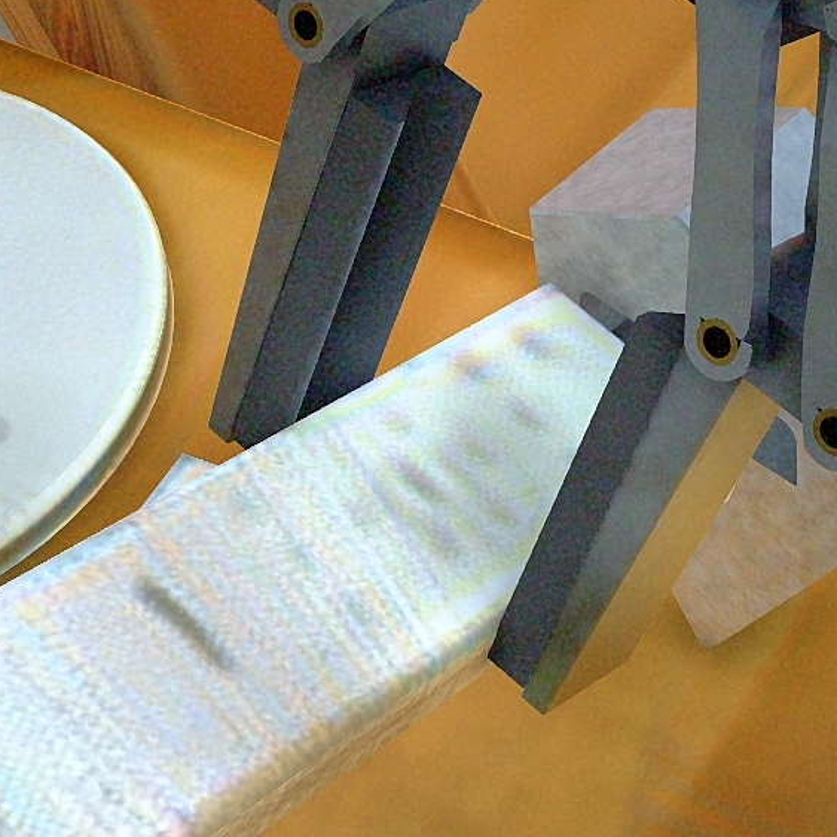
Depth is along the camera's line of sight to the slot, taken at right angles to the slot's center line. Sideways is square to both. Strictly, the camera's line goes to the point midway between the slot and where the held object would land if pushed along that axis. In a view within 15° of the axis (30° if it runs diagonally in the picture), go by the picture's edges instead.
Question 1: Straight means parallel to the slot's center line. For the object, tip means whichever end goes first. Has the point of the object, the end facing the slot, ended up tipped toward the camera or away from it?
Away from it
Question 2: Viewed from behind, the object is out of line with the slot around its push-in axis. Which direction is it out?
Clockwise
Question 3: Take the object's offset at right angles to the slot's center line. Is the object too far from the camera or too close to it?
Too far from the camera, by 2 mm.
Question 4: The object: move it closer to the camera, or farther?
Closer
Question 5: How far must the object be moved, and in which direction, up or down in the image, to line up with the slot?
5 mm down
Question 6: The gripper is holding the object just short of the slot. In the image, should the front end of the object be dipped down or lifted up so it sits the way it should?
up
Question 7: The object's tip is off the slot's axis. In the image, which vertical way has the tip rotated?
Down
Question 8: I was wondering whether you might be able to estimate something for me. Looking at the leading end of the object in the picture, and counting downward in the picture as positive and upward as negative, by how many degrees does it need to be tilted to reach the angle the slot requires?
-7°
